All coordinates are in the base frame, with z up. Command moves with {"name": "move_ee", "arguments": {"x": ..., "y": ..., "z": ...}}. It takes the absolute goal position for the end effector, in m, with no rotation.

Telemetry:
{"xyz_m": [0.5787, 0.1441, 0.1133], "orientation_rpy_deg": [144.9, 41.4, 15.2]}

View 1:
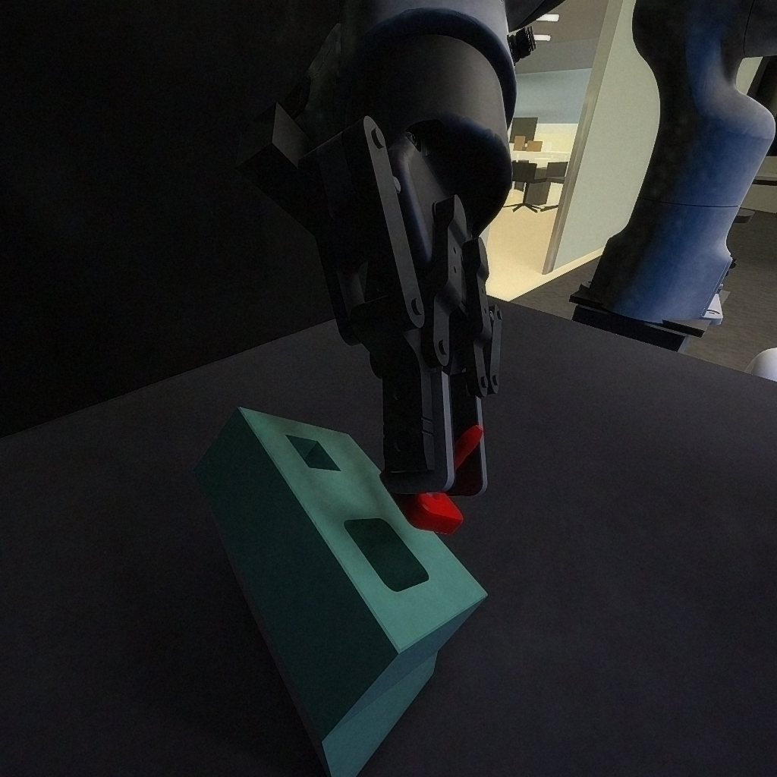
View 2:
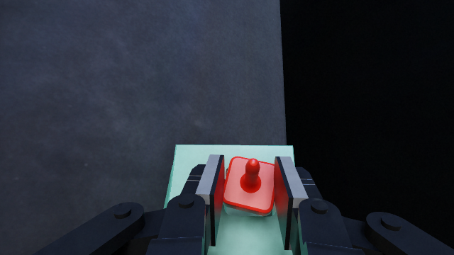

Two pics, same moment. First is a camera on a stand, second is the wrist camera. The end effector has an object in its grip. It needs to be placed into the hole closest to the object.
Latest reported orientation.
[144.9, 41.4, 15.2]

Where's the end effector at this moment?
[0.5787, 0.1441, 0.1133]

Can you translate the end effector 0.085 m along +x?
{"name": "move_ee", "arguments": {"x": 0.6637, "y": 0.1441, "z": 0.1133}}
